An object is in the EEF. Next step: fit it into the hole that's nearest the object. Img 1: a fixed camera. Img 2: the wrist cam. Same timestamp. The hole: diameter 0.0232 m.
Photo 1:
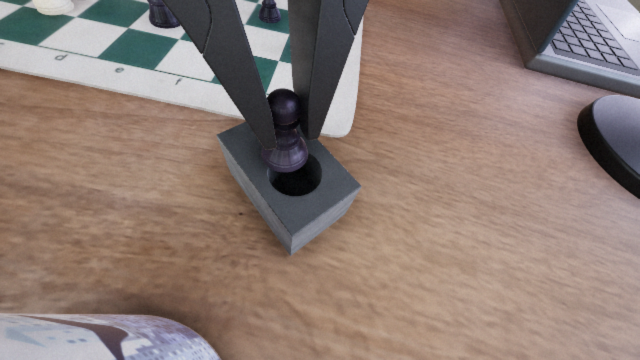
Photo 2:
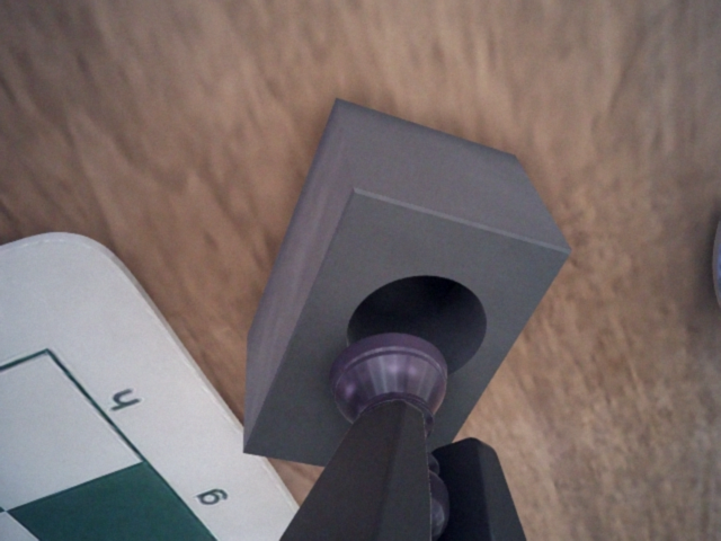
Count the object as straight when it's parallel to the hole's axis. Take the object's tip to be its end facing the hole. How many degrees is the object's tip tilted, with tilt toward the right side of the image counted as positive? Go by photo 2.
2°
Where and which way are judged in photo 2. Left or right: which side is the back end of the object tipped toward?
Left
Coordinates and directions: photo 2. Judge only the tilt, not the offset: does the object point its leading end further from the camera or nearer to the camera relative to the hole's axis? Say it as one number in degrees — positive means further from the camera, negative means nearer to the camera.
-2
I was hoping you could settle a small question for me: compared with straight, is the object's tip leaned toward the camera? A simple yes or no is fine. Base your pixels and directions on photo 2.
Yes
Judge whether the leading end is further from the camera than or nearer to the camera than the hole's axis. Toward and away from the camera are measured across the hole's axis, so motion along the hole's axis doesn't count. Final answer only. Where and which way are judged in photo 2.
Further
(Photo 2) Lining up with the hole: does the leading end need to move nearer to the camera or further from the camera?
Nearer
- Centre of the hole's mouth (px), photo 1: [295, 171]
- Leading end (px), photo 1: [285, 153]
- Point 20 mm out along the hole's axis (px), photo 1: [297, 141]
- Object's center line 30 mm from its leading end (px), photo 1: [283, 96]
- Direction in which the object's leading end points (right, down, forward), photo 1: [-0.10, 0.53, 0.84]
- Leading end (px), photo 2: [387, 375]
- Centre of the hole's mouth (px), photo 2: [416, 333]
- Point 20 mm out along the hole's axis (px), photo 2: [439, 423]
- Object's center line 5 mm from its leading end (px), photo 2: [391, 397]
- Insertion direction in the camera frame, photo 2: [-0.10, -0.57, 0.81]
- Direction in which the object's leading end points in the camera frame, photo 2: [-0.07, -0.61, 0.79]
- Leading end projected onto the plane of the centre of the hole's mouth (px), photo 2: [387, 372]
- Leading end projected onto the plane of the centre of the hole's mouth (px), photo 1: [285, 154]
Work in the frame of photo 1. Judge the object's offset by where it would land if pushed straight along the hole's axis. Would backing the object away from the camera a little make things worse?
Yes
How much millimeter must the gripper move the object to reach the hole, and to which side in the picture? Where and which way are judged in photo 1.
4.6 mm to the right
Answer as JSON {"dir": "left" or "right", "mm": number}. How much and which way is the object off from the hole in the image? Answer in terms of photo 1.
{"dir": "left", "mm": 4.6}
